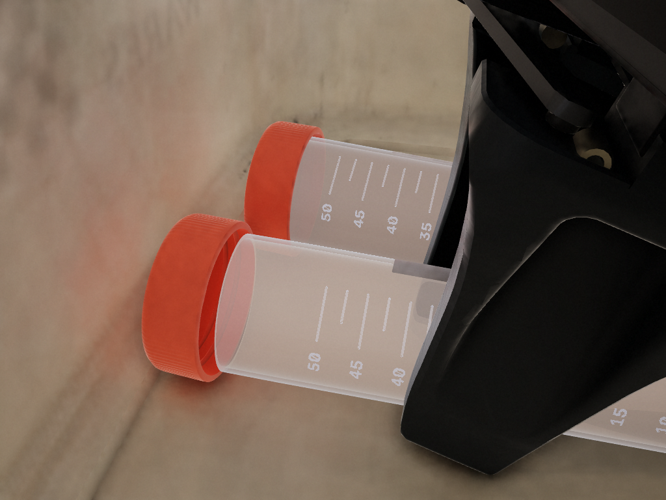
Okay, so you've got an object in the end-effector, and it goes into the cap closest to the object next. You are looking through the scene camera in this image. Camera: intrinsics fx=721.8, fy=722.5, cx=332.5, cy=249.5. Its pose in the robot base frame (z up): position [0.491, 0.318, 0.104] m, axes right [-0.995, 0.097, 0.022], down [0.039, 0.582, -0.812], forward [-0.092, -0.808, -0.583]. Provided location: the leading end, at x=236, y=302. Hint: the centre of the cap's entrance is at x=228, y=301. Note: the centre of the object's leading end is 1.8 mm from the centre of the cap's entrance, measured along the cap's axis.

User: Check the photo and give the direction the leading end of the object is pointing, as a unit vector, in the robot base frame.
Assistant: [0.96, -0.29, 0.04]
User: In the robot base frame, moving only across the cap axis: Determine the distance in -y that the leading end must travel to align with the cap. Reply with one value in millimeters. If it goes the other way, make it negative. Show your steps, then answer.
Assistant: Move down in the image ≈ 0.2 mm, along [0.26, 0.63, -0.74]
Move away from the camera ≈ 0.0 mm, along [-0.24, -0.70, -0.68]
y: 0.2 × 0.63 + 0.0 × -0.7 = 0.1 mm
=> -0.1
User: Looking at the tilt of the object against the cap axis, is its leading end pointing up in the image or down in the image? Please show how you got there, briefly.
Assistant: Leading end at x=236, y=302
30 mm back along its center line: x=375, y=327
If it were straight, that would be at x=373, y=332
The difference has a component of 5.2 px up in the image
At about 4.84 px/mm, that's 5.2 / 4.84 = 1.1 mm
Its rear end leans asin(1.1 / 30) = 2° that way, so its leading end points down in the image
=> down
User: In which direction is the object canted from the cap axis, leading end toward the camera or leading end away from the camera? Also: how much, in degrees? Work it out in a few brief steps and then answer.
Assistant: Leading end at x=236, y=302
30 mm back along its center line: x=375, y=327
If it were straight, that would be at x=373, y=332
The difference has a component of 0.8 px away from the camera
At about 0.48 px/mm, that's 0.8 / 0.48 = 1.7 mm
Its rear end leans asin(1.7 / 30) = 3° that way, so its leading end points toward the camera
=> toward, 3°
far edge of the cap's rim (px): x=249, y=306
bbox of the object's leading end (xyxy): [214, 233, 256, 371]
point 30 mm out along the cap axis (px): x=365, y=331
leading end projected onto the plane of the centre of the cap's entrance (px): x=229, y=300
